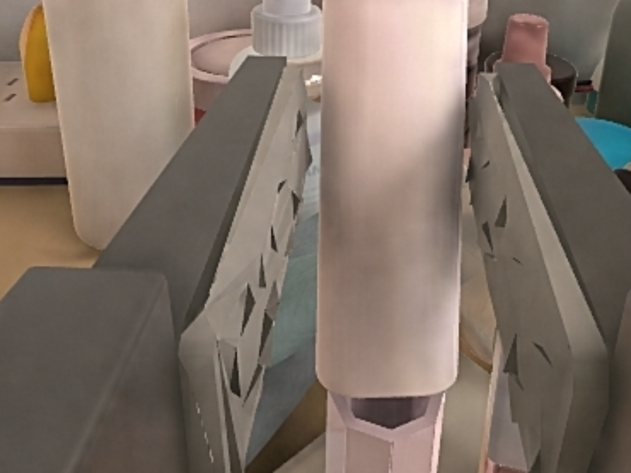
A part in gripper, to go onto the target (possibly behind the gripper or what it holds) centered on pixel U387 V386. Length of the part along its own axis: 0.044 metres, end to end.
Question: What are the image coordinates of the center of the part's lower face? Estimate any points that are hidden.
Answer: (384, 358)

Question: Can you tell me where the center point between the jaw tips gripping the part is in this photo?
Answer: (388, 126)

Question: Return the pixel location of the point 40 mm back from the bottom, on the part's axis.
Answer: (392, 21)

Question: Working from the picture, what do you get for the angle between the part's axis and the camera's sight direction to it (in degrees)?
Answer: 61°

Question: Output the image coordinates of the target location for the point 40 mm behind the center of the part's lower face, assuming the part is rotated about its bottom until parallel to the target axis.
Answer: (403, 40)

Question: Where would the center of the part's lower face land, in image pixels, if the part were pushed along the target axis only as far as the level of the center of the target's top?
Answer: (382, 385)

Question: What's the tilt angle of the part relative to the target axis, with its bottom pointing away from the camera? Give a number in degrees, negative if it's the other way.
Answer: -17

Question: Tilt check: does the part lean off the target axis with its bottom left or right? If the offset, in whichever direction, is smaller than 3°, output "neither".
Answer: neither

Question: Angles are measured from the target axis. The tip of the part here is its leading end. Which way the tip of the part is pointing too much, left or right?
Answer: It points too much to the right.
